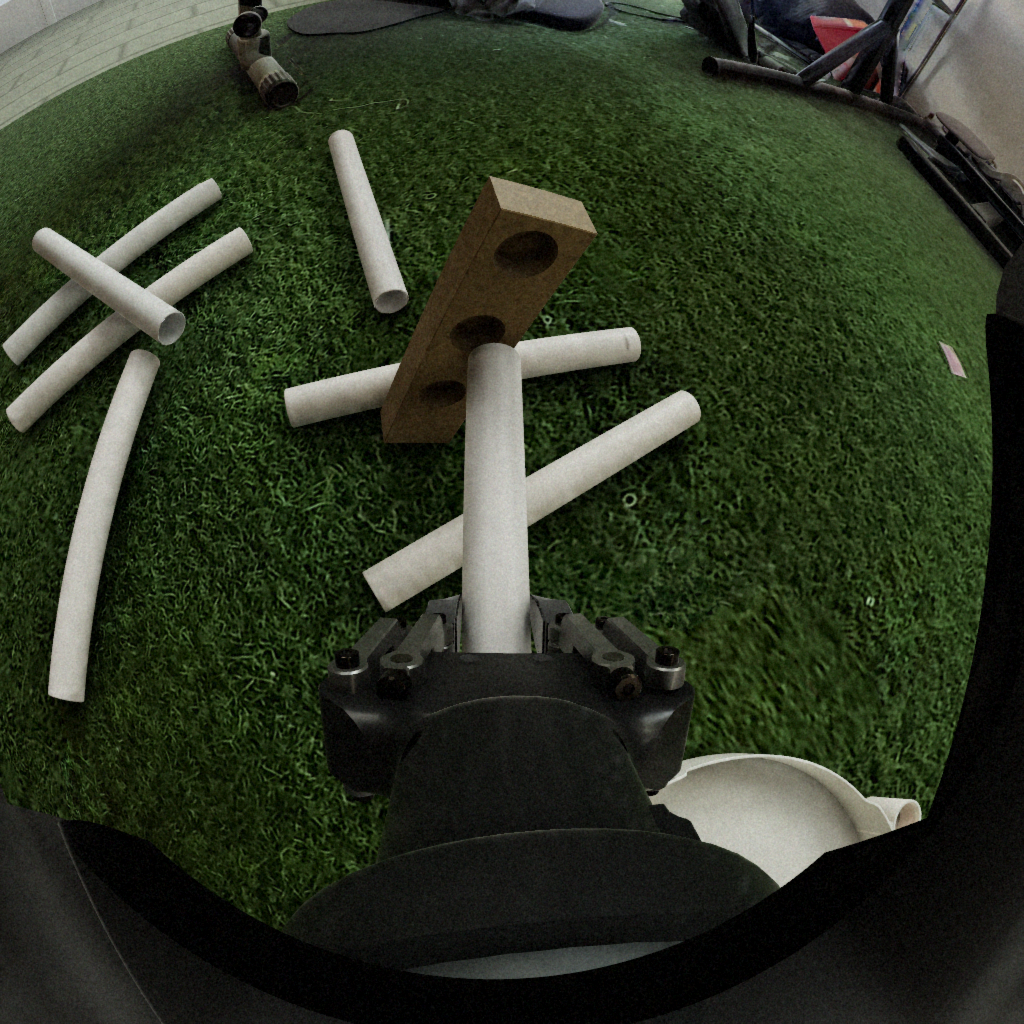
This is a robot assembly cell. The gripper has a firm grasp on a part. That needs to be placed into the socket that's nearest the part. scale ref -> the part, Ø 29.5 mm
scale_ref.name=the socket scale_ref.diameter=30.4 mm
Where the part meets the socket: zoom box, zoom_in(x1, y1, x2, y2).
zoom_in(370, 280, 630, 540)
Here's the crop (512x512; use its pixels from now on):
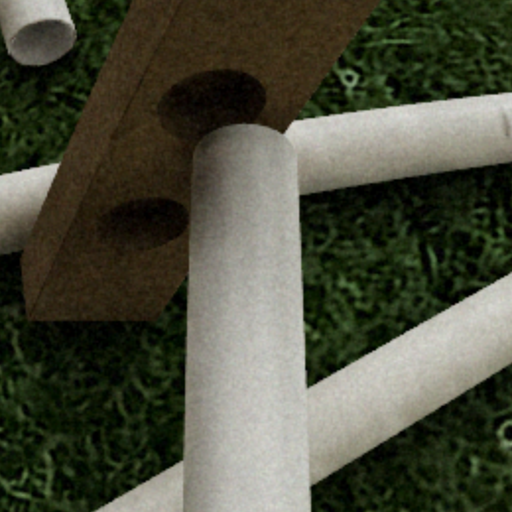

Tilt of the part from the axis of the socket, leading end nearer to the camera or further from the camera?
further

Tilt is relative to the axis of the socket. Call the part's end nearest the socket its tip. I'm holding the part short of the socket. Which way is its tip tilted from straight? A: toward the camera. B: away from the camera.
B

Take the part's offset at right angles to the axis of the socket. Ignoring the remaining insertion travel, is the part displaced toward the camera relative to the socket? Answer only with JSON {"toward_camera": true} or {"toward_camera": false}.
{"toward_camera": false}

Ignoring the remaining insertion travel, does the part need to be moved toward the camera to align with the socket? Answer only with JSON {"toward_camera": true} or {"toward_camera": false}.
{"toward_camera": true}

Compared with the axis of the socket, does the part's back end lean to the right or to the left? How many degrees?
10° left

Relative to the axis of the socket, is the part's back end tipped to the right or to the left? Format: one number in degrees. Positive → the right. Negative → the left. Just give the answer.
-10
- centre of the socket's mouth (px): [211, 106]
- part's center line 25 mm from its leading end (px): [245, 226]
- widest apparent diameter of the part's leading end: 104 px
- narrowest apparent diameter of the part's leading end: 68 px
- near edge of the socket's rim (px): [202, 71]
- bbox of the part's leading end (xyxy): [192, 122, 296, 191]
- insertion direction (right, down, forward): [-0.21, -0.93, 0.32]
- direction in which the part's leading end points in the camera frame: [-0.02, -0.90, 0.43]
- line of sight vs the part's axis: 48°
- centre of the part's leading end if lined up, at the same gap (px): [215, 123]
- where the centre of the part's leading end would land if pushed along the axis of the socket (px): [240, 142]
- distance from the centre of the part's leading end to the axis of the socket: 20.3 mm
